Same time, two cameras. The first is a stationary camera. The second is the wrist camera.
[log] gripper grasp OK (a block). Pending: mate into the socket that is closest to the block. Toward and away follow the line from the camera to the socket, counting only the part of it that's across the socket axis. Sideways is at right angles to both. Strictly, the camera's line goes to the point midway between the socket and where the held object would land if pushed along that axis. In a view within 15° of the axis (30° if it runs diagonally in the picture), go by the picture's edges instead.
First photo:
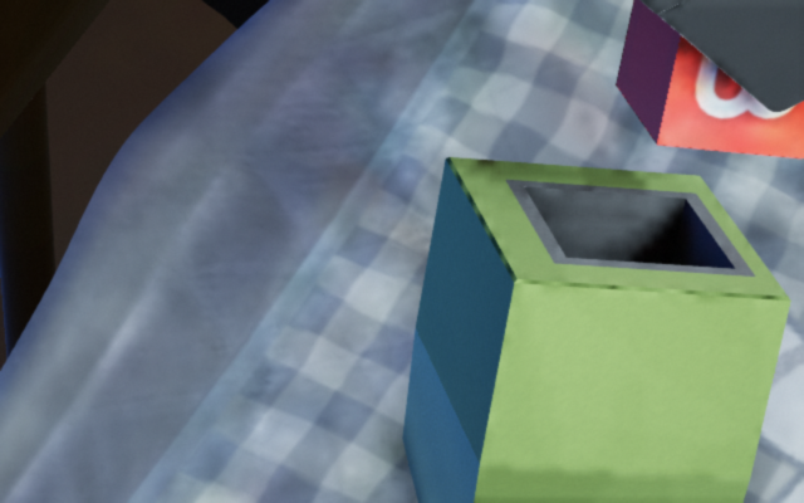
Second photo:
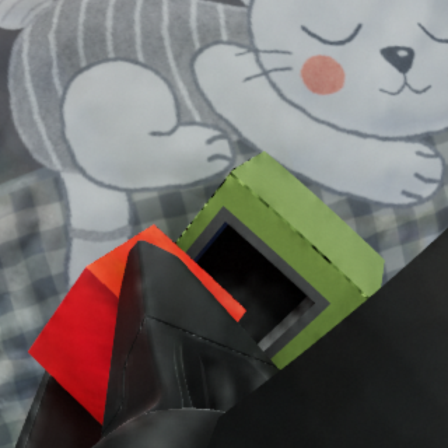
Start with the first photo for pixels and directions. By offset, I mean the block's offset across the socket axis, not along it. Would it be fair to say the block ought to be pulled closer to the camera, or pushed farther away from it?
pulled
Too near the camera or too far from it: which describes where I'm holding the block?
Too far from it.
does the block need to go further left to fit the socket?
yes
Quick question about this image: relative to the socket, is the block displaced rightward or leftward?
It's displaced rightward.
